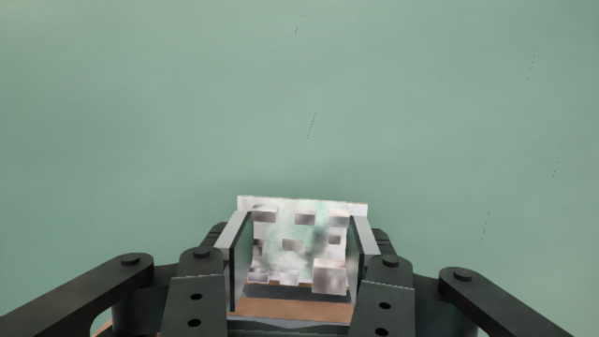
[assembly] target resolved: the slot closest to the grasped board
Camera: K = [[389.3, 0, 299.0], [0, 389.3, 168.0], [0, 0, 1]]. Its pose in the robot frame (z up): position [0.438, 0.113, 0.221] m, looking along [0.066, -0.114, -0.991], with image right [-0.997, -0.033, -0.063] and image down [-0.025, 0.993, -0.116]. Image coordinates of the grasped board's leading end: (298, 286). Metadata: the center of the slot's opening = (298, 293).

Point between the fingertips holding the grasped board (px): (299, 241)
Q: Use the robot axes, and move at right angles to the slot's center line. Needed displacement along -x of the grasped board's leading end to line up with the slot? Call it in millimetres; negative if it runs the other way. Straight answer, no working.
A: 0
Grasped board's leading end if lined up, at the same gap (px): (298, 283)
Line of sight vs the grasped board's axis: 55 deg
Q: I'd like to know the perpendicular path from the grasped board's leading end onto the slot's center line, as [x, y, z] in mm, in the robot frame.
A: [0.0, -0.6, -2.3]
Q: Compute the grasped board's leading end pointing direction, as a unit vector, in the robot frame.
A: [0.02, 0.91, -0.42]
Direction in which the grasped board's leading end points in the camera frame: [-0.03, 0.95, 0.32]
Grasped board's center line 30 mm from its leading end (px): (300, 222)
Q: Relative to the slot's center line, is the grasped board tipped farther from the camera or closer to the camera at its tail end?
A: Closer
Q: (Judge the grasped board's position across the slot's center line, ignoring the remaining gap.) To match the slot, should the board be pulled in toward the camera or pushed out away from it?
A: Pushed out
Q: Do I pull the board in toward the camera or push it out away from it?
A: Push it out away from the camera, 2 mm.
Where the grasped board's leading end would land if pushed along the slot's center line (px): (298, 296)
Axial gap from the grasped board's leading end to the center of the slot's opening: 4 mm
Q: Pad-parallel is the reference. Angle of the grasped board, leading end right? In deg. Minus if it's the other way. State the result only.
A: 0
